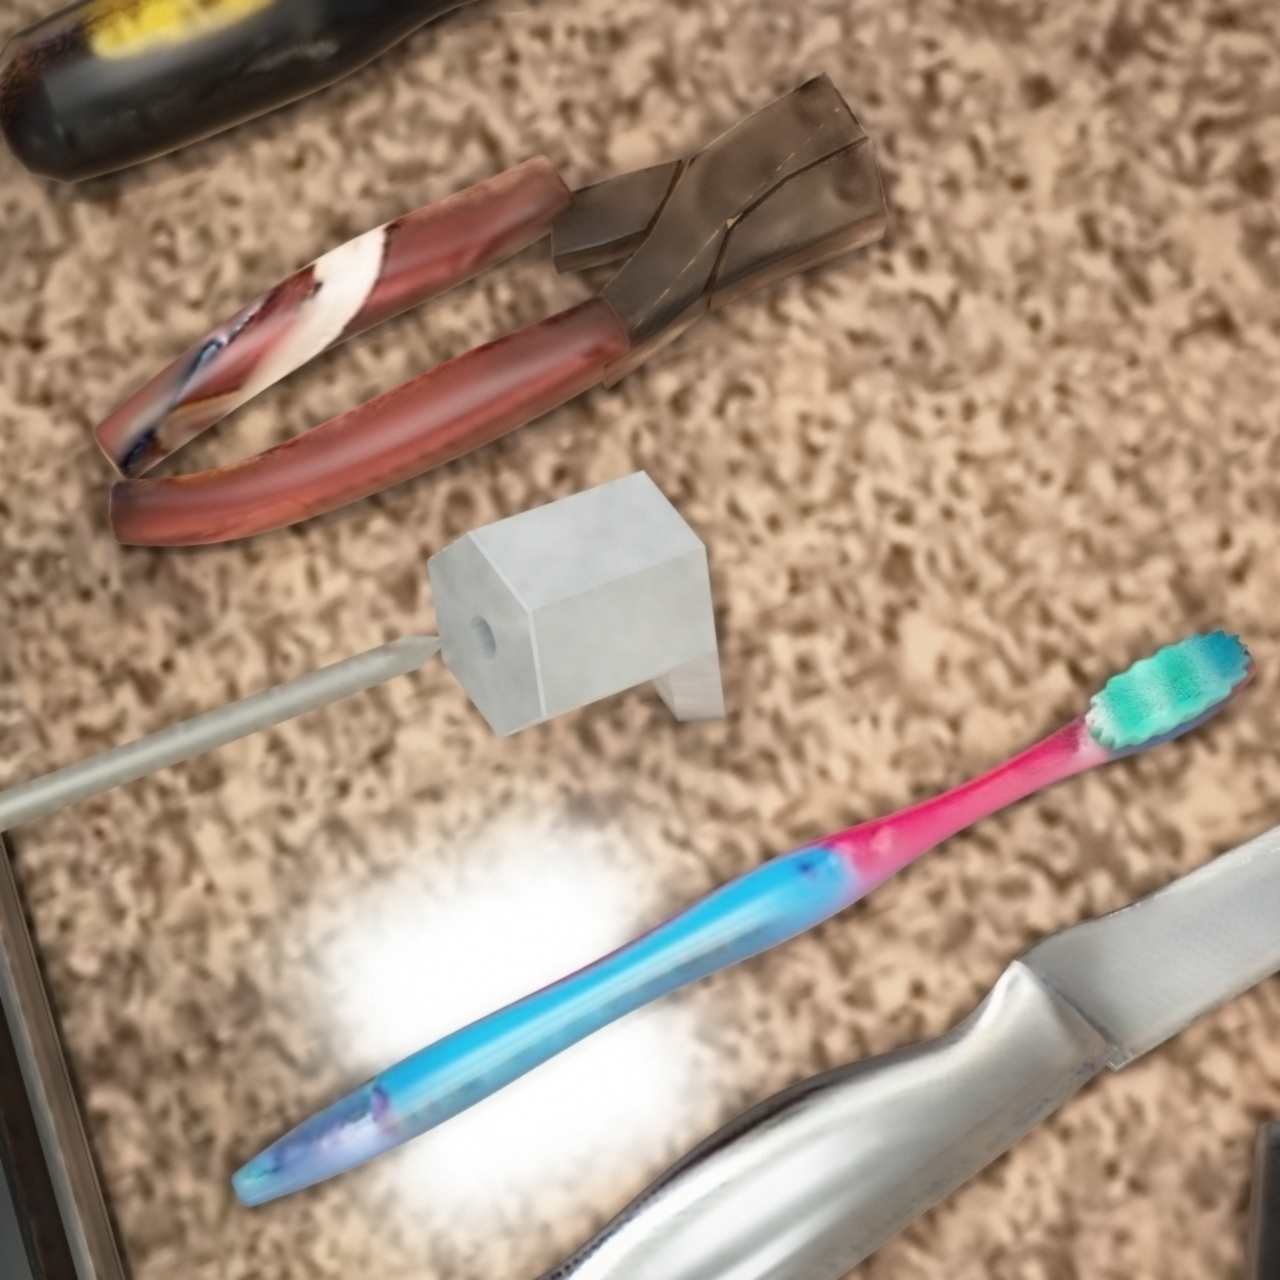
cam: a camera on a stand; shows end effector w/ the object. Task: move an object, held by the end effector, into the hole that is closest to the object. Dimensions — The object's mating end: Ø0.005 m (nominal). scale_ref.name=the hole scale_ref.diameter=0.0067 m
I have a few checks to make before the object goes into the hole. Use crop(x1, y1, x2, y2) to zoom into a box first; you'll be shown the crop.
crop(220, 480, 560, 820)
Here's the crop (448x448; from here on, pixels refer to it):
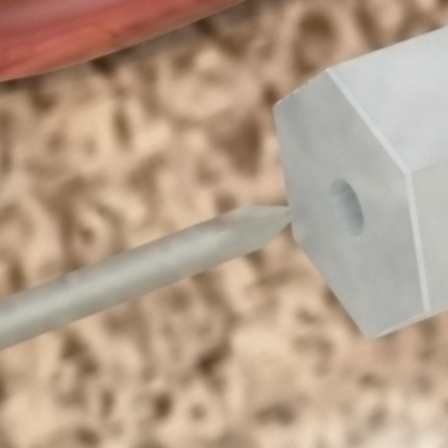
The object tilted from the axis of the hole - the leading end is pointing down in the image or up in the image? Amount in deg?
1 degree up
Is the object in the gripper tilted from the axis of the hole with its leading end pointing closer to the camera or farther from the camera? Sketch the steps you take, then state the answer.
If it were straight, the object would be seen about 65° from end-on
It's seen about 72° from end-on
Its rear end leans 72 - 65 = 7° farther from the camera, so its leading end points closer to the camera
Final answer: closer
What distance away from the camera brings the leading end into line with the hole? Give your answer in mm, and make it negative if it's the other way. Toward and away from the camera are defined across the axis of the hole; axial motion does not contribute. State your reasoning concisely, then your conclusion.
Leading end at (291, 211), hole at (347, 207)
Gap along the axis ≈ 4.8 mm
Pushed straight in, it lands at (329, 197)
Its miss has a component of 13.1 px farther from the camera
Scale that way ≈ 3.98 px/mm
Offset = 13.1 / 3.98 = 3.3 mm
Final answer: -3.3
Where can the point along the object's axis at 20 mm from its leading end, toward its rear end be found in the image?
(123, 278)
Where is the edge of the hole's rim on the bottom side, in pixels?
(358, 236)
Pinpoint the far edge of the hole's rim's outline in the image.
(334, 211)
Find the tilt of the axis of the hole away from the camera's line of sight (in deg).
65
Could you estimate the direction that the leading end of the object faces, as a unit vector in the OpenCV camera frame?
[0.86, -0.35, 0.37]
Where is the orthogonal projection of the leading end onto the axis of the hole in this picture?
(309, 221)
